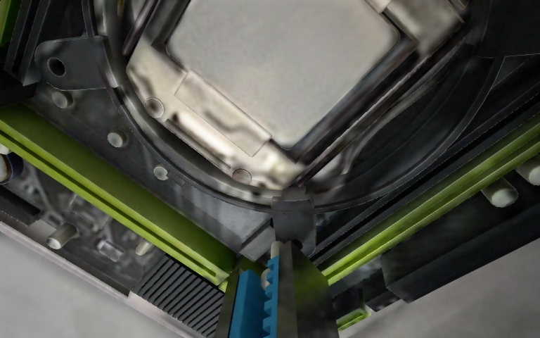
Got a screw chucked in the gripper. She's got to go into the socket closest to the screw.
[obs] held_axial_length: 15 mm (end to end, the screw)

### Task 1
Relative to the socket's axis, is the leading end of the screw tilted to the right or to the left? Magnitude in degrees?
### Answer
7° left
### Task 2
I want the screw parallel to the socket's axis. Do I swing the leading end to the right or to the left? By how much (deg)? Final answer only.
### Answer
7° right
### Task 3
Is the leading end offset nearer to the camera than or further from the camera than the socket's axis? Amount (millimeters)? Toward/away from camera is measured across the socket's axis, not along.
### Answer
0.6 mm further
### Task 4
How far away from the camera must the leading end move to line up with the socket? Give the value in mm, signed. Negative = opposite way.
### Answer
-0.6
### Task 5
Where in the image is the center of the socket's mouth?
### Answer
[295, 245]
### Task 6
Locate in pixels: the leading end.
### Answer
[277, 244]
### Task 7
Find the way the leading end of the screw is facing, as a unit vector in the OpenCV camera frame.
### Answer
[0.04, -0.49, 0.87]
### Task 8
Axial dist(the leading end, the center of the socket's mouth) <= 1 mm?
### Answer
yes
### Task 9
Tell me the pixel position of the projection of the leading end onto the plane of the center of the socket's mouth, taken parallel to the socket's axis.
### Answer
[278, 243]
